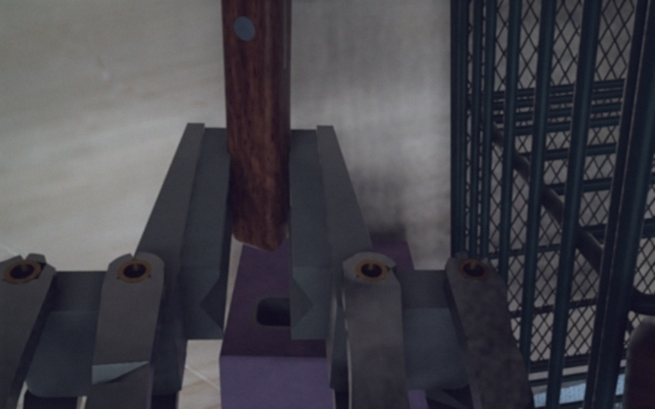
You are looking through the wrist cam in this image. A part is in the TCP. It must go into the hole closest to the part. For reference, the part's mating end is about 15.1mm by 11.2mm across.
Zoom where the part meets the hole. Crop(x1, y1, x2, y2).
crop(90, 0, 460, 370)
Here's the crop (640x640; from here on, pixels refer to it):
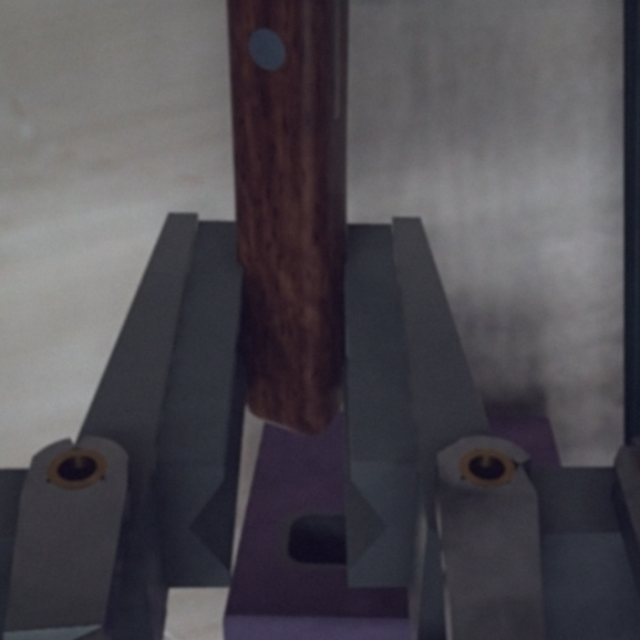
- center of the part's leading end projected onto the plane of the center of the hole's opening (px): [295, 541]
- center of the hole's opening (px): [341, 539]
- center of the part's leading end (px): [294, 416]
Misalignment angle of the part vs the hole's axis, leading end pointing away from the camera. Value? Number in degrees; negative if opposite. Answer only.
10
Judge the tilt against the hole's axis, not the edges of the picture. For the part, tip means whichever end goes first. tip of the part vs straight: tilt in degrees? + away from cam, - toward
+10°
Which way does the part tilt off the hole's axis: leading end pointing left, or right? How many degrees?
0°
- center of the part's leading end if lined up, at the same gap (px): [342, 415]
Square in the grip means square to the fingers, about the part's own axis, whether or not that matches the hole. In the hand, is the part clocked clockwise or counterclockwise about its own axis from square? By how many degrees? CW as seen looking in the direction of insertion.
29° clockwise
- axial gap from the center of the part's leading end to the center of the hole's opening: 25 mm
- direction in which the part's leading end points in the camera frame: [-0.05, 0.81, 0.58]
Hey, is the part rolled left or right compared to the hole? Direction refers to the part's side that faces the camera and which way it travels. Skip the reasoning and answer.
left
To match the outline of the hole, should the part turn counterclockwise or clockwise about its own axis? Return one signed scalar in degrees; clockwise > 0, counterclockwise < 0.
-25
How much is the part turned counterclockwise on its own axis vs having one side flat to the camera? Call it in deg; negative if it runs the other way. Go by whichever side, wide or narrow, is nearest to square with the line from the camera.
-30
